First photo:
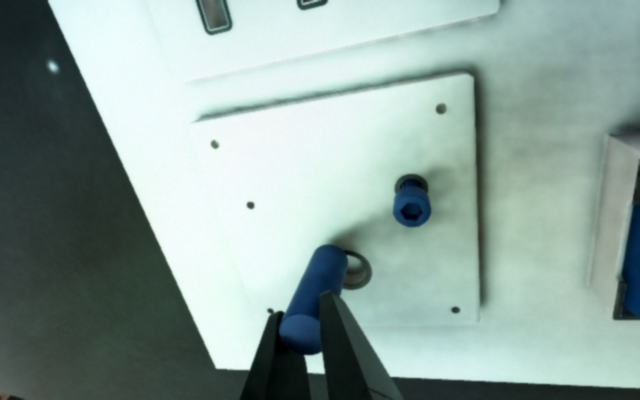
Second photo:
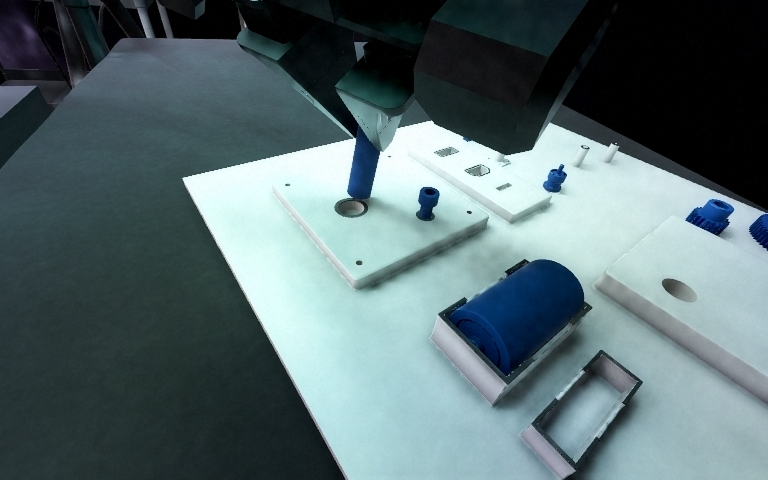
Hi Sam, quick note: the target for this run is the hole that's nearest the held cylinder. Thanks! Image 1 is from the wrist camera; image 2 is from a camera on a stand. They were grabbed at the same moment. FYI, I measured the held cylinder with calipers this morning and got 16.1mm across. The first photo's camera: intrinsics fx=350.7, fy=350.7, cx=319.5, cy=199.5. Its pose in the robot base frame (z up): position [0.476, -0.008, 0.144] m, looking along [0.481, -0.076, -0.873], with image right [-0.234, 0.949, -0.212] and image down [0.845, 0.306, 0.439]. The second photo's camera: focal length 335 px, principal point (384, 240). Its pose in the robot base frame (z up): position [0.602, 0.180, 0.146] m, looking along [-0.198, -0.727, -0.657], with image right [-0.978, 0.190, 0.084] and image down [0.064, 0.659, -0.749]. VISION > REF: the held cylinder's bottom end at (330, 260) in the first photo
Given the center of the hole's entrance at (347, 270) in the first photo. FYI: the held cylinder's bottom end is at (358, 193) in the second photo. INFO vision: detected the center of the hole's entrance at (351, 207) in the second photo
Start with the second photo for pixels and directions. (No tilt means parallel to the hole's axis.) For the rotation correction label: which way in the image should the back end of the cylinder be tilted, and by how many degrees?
Left, 8°
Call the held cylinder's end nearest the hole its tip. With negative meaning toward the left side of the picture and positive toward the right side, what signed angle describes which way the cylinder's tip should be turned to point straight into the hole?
+8°
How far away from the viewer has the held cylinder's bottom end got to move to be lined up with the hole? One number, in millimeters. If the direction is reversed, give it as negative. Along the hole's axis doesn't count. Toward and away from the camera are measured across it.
-9.9
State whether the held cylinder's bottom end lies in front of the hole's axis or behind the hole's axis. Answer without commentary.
behind
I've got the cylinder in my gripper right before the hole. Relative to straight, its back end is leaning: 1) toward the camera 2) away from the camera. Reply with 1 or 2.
2
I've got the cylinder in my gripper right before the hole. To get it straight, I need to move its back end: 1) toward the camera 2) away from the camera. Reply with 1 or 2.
1
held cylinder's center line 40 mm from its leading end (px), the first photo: (310, 316)
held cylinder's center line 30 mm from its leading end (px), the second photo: (367, 152)
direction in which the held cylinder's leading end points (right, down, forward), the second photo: [-0.22, 0.76, 0.61]
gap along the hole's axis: 4.7 mm
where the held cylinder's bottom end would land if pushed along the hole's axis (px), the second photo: (358, 199)
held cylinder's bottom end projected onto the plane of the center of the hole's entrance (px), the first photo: (332, 254)
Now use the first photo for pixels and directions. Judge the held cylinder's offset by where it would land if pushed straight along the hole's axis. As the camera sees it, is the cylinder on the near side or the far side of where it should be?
the near side
